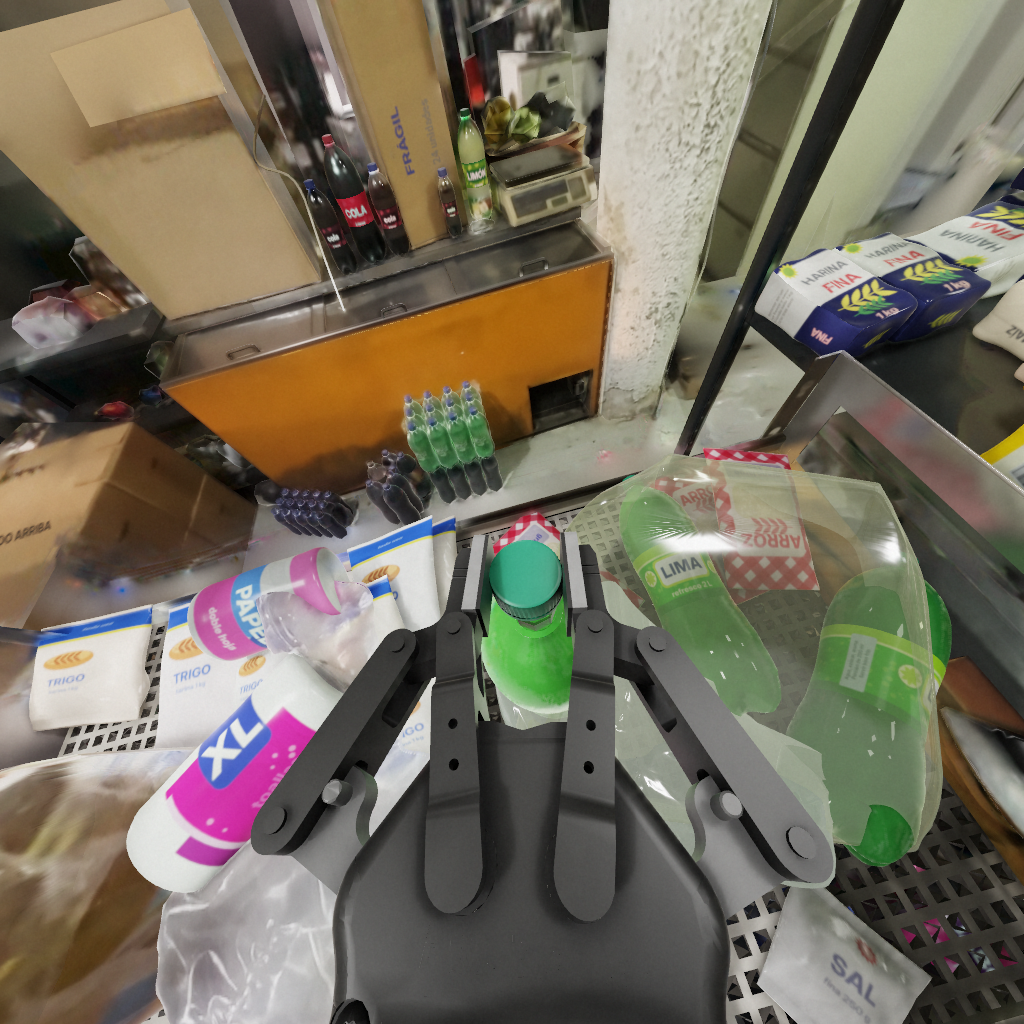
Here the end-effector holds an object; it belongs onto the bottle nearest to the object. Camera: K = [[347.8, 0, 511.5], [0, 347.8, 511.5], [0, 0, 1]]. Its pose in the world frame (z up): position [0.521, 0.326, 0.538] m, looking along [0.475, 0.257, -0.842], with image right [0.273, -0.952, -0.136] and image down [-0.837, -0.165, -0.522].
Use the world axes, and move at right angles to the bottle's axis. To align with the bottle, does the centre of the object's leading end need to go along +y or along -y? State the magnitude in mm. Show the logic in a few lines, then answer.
Move right ≈ 0.0 mm, along [0.50, -0.87, 0.00]
Move to the far side ≈ 7.0 mm, along [0.87, 0.50, 0.00]
y: 0.0 × -0.87 + 7.0 × 0.5 = 3.5 mm
Answer: 3.5 mm +y

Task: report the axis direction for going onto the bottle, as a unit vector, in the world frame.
[0.00, 0.00, -1.00]

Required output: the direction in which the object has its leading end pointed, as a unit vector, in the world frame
[-0.01, 0.01, -1.00]

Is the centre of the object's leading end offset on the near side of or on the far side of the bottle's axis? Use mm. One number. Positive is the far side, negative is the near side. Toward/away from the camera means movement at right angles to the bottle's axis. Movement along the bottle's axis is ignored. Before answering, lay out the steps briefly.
Leading end at (528, 585), bottle at (533, 602)
Gap along the axis ≈ 45.8 mm
Pushed straight on, it lands at (536, 613)
Its miss has a component of 12.3 px to the near side
Scale that way ≈ 1.77 px/mm
Offset = 12.3 / 1.77 = 6.9 mm
Answer: -6.9

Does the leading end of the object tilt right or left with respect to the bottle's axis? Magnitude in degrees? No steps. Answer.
1 deg left

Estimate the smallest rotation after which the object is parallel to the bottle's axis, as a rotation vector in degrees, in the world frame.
[-1, -1, 0]

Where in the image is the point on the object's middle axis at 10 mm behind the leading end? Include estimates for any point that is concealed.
(526, 577)

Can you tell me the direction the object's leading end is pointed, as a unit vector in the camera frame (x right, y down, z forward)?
[0.12, 0.53, 0.84]
